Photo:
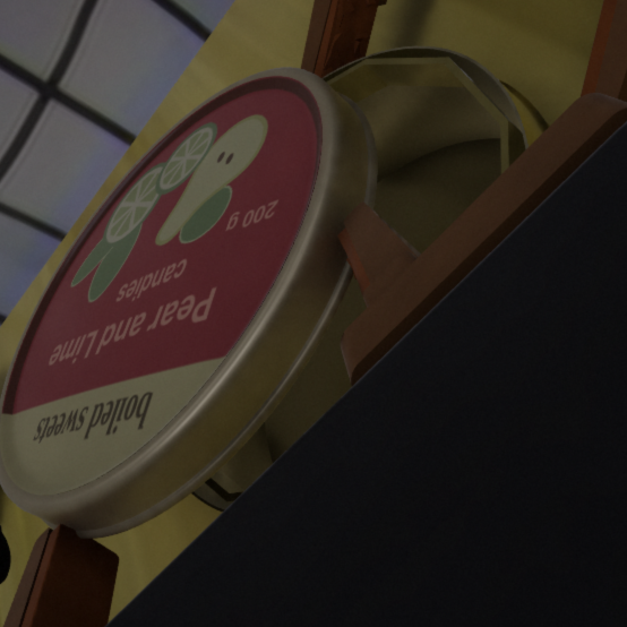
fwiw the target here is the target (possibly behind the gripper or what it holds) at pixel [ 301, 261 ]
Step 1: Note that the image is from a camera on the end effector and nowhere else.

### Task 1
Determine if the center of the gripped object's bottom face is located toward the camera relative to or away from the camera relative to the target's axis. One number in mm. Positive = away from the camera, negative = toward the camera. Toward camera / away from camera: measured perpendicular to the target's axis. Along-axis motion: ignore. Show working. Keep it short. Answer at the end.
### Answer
Leading end at [184, 293], target at [301, 261]
Gap along the axis ≈ 9.5 mm
Pushed straight on, it lands at [220, 312]
Its miss has a component of 46.3 px away from the camera
Scale that way ≈ 2.85 px/mm
Offset = 46.3 / 2.85 = 16.2 mm
So: 16.2
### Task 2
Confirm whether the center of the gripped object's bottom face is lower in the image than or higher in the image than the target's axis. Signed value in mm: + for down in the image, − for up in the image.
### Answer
16.6
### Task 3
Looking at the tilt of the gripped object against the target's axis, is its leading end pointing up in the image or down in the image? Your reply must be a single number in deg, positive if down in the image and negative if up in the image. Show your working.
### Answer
Leading end at [184, 293]
10 mm back along its center line: [144, 267]
If it were straight, that would be at [143, 273]
The difference has a component of 5.7 px up in the image
At about 5.23 px/mm, that's 5.7 / 5.23 = 1.1 mm
Its back end leans asin(1.1 / 10) = 6° that way, so its leading end points down in the image
So: 6
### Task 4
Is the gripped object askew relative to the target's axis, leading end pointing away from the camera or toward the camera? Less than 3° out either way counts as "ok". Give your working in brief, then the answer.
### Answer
Leading end at [184, 293]
10 mm back along its center line: [144, 267]
If it were straight, that would be at [143, 273]
The difference has a component of 2.1 px away from the camera
At about 2.39 px/mm, that's 2.1 / 2.39 = 0.9 mm
Its back end leans asin(0.9 / 10) = 5° that way, so its leading end points toward the camera
So: toward
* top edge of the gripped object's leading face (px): [324, 92]
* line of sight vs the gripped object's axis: 65°
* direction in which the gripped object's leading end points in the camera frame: [0.68, 0.51, 0.52]
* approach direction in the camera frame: [0.69, 0.40, 0.60]
